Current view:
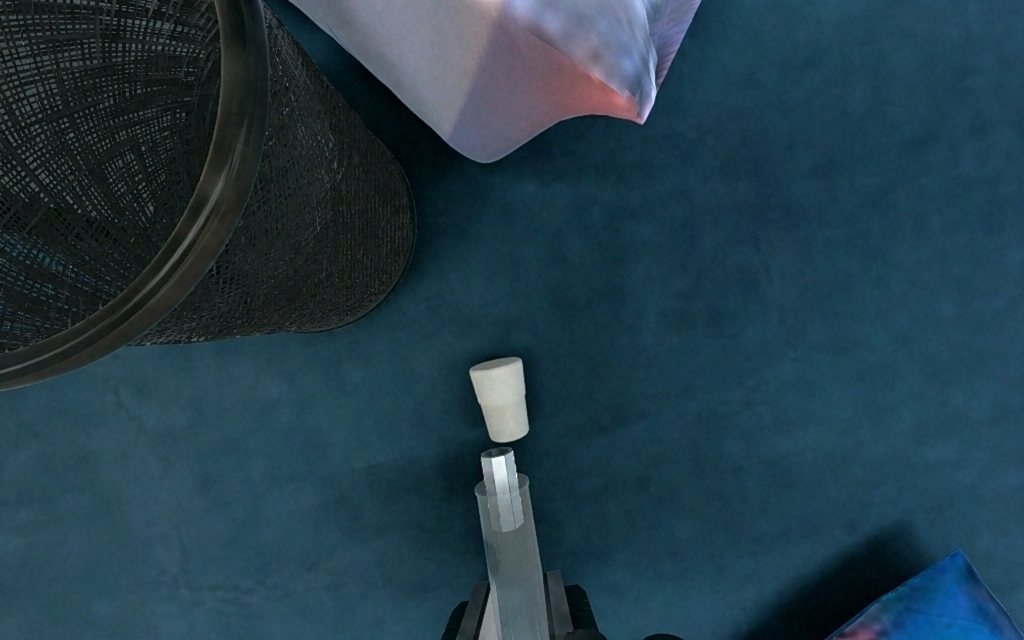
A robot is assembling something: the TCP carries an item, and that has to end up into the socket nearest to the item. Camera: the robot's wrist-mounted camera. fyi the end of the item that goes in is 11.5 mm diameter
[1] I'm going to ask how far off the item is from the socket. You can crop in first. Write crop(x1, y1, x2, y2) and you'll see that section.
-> crop(400, 400, 580, 580)
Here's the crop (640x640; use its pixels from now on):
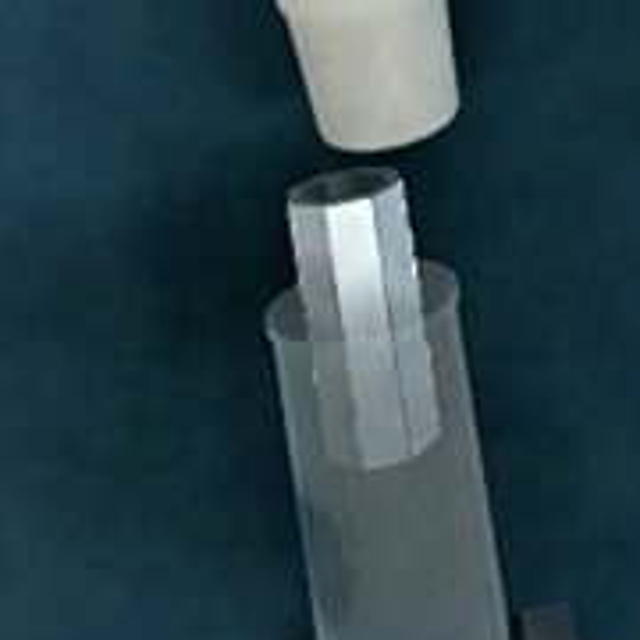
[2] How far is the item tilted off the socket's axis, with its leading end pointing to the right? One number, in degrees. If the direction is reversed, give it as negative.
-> 3
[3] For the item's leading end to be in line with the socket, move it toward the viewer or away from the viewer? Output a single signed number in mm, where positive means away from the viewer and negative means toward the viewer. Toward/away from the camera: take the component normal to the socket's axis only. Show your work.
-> Leading end at (343, 186), socket at (390, 120)
Gap along the axis ≈ 4.6 mm
Pushed straight in, it lands at (334, 142)
Its miss has a component of 8.0 px toward the viewer
Scale that way ≈ 3.7 px/mm
Offset = 8.0 / 3.7 = 2.2 mm
So: 2.2
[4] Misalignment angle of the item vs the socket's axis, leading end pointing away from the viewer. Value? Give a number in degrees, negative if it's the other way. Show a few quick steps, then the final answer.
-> Leading end at (343, 186)
30 mm back along its center line: (391, 494)
If it were straight, that would be at (402, 466)
The difference has a component of 27.0 px toward the viewer
At about 6.74 px/mm, that's 27.0 / 6.74 = 4.0 mm
Its tail end leans asin(4.0 / 30) = 8° that way, so its leading end points away from the viewer
So: 8
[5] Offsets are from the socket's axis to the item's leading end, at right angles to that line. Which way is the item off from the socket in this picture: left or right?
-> left
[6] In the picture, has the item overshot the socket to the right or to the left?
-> It has overshot to the left.
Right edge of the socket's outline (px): (451, 106)
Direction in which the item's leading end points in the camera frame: [-0.16, -0.98, 0.10]
